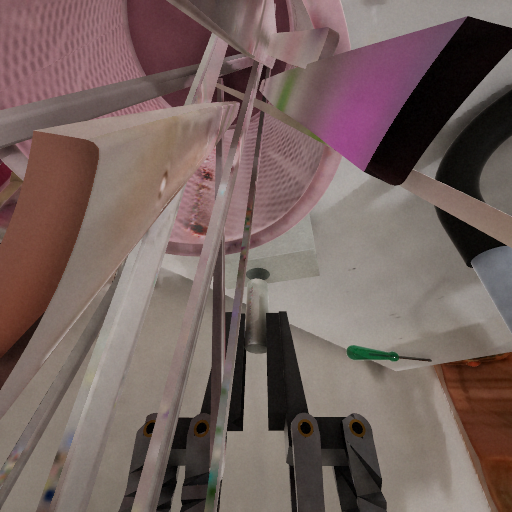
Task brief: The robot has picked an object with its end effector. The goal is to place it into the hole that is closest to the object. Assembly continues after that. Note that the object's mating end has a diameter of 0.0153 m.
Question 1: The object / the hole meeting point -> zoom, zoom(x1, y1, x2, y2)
zoom(200, 250, 340, 390)
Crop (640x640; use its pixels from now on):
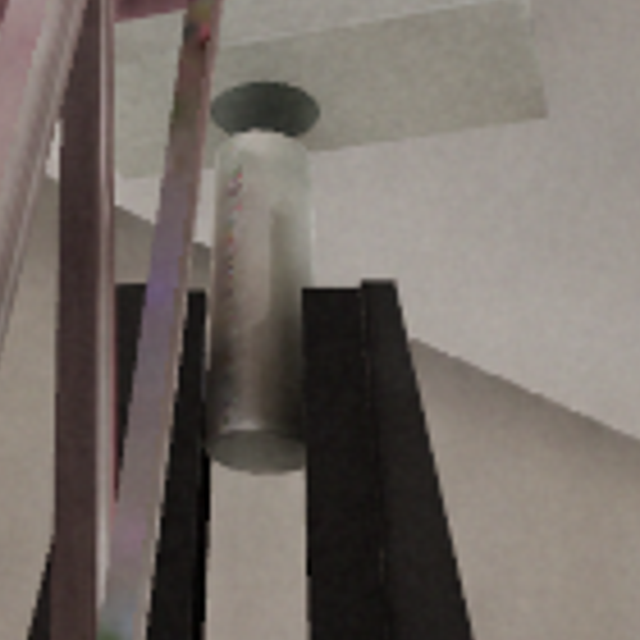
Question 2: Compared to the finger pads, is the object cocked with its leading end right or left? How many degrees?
right, 1°
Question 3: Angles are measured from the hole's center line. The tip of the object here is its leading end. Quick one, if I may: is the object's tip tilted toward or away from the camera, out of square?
Away
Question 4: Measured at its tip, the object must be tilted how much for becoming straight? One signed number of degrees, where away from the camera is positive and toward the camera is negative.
-4°
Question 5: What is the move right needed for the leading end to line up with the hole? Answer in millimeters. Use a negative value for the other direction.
+0.2
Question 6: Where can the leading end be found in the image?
[263, 152]
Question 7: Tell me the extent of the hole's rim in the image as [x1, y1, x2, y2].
[210, 81, 319, 141]
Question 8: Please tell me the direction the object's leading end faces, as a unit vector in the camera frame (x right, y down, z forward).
[0.03, -0.74, 0.67]
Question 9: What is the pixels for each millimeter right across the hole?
6.3
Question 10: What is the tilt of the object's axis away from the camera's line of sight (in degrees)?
54°
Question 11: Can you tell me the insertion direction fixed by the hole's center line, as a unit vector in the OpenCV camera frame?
[0.01, -0.79, 0.61]
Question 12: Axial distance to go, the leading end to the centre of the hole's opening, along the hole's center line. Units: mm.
7.5 mm
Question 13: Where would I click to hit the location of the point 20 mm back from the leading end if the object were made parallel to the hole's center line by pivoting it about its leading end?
[261, 271]
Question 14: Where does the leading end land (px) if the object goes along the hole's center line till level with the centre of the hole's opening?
[263, 112]
